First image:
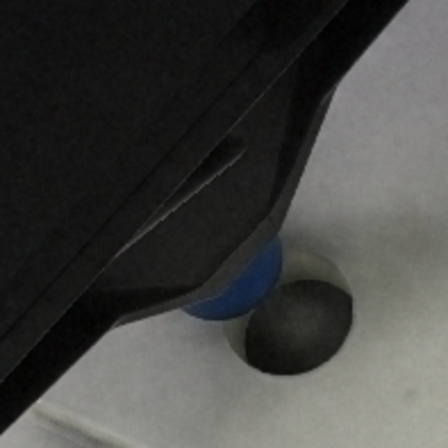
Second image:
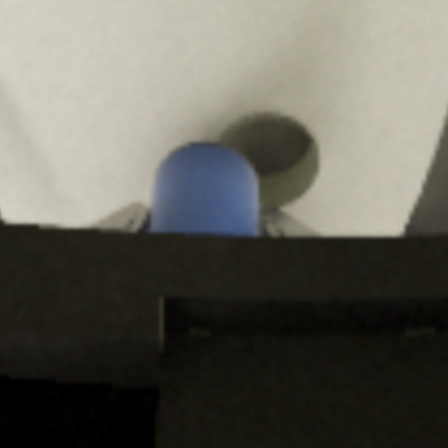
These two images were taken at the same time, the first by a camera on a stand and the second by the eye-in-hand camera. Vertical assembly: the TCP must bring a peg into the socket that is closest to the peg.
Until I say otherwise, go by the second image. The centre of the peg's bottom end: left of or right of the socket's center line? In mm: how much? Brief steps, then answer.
Leading end at (205,187), socket at (265,161)
Gap along the axis ≈ 4.5 mm
Pushed straight in, it lands at (205,176)
Its miss has a component of 59.4 px left
Scale that way ≈ 6.4 px/mm
Offset = 59.4 / 6.4 = 9.3 mm
Final answer: Left, 9.3 mm
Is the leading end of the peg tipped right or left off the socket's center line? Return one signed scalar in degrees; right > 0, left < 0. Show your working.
Leading end at (205,187)
10 mm back along its center line: (204,213)
If it were straight, that would be at (203,214)
The difference has a component of 0.6 px right
At about 6.89 px/mm, that's 0.6 / 6.89 = 0.1 mm
Its back end leans asin(0.1 / 10) = 1° that way, so its leading end points left
Final answer: -1
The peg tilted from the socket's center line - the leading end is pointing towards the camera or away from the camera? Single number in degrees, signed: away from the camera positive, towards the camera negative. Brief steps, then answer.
Leading end at (205,187)
10 mm back along its center line: (204,213)
If it were straight, that would be at (203,214)
The difference has a component of 0.9 px towards the camera
At about 5.97 px/mm, that's 0.9 / 5.97 = 0.2 mm
Its back end leans asin(0.2 / 10) = 1° that way, so its leading end points away from the camera
Final answer: 1
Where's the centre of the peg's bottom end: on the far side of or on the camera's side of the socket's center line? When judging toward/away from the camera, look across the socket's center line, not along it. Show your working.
The second image: leading end at (205,187), socket at (265,161)
The first image: leading end at (220,260), socket at (287,310)
Let g be the gap along the axis, d the offset away from the second image's camera, and s the offset to the right in the second image
s ≈ -9.3 mm
In the second image it looks 3.5 mm out along the axis: 0.39 g + 0.92 d + 0.06 s = 3.5
In the first image it looks -3.7 mm across the axis (right is positive): -0.99 d + 0.13 s = -3.7
Solving: g = 4.5 mm, d = 2.5 mm
Final answer: Far side
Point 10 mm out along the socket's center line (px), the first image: (273,287)
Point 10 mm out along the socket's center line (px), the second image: (266,187)
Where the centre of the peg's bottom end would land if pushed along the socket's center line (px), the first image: (228,271)
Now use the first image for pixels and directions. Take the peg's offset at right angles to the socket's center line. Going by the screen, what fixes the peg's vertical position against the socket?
Bring it lower
